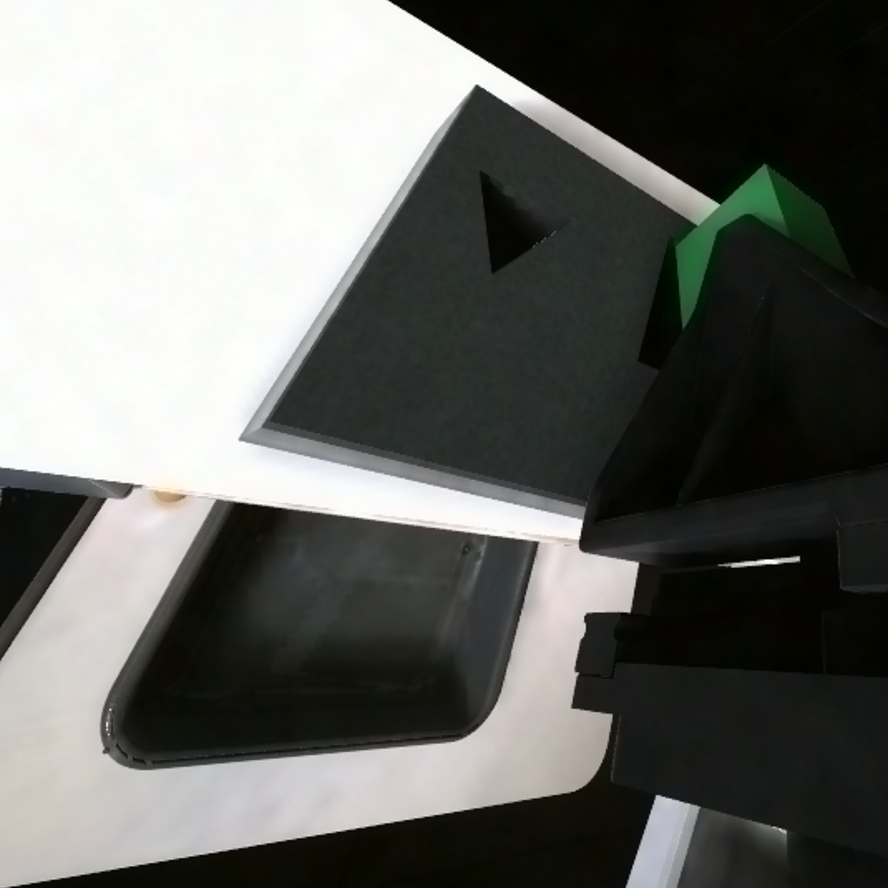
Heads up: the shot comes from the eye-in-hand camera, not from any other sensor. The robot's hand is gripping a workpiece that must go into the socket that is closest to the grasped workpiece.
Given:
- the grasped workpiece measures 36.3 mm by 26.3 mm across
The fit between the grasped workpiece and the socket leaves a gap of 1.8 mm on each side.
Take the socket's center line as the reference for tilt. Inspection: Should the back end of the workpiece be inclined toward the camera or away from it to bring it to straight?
The back end should be inclined 13° toward the camera.
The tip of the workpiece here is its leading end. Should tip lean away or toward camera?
away
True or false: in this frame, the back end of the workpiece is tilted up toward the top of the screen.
True
